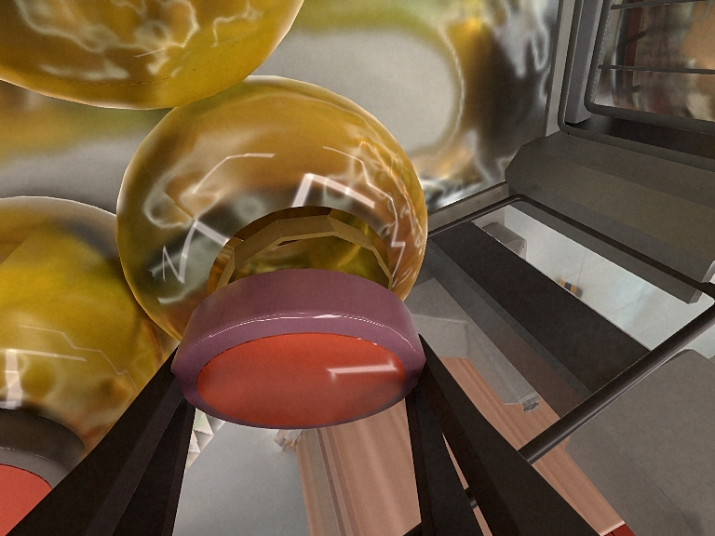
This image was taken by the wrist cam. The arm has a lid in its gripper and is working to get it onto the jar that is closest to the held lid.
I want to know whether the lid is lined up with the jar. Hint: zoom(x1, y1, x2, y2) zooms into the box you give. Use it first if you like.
zoom(60, 80, 450, 470)
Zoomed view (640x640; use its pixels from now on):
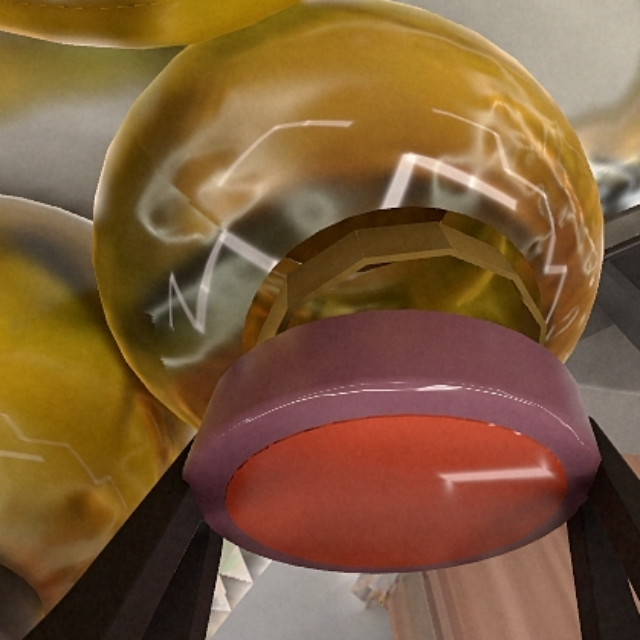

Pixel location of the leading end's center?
[406, 435]

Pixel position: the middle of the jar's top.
[413, 377]

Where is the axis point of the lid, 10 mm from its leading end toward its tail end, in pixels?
[405, 482]

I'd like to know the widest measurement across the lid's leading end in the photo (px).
373

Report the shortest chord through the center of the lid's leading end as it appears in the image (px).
202

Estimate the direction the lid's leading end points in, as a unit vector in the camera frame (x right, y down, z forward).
[-0.10, -0.70, 0.70]

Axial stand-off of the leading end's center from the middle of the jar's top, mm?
11.0 mm

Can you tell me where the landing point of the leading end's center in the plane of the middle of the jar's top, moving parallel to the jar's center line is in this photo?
[396, 398]

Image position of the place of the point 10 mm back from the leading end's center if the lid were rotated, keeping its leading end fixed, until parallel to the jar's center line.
[416, 475]

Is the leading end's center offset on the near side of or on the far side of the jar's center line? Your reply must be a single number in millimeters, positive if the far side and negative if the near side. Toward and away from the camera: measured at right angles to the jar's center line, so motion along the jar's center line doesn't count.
+4.5

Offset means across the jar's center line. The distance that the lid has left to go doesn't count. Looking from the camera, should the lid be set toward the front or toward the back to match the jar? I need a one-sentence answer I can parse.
It should be set toward the front.

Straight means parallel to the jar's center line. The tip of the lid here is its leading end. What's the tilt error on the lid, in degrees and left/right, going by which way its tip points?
14° right

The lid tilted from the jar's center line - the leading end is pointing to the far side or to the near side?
Near side

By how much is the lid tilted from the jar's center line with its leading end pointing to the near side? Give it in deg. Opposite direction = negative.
+8
